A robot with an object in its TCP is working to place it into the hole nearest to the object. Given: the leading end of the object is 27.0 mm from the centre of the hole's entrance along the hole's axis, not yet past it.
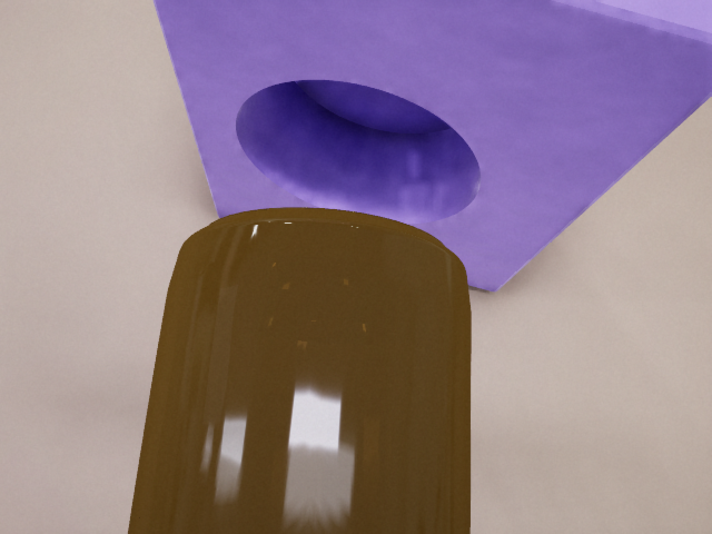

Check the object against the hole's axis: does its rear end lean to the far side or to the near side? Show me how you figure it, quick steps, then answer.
If it were straight, the object would be seen about 69° from end-on
It's seen about 73° from end-on
Its rear end leans 73 - 69 = 4° to the far side, so its leading end points to the near side
Answer: far side
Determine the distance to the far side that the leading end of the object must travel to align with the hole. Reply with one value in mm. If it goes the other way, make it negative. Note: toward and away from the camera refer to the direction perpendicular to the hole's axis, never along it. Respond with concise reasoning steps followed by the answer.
Leading end at (325, 253), hole at (356, 164)
Gap along the axis ≈ 27.0 mm
Pushed straight in, it lands at (360, 134)
Its miss has a component of 29.9 px to the near side
Scale that way ≈ 2.49 px/mm
Offset = 29.9 / 2.49 = 12.0 mm
Answer: 12.0
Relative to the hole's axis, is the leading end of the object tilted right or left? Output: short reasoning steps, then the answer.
Leading end at (325, 253)
30 mm back along its center line: (311, 419)
If it were straight, that would be at (279, 413)
The difference has a component of 32.7 px right
At about 5.85 px/mm, that's 32.7 / 5.85 = 5.6 mm
Its rear end leans asin(5.6 / 30) = 11° that way, so its leading end points left
Answer: left
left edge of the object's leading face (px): (193, 240)
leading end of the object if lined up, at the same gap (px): (324, 275)
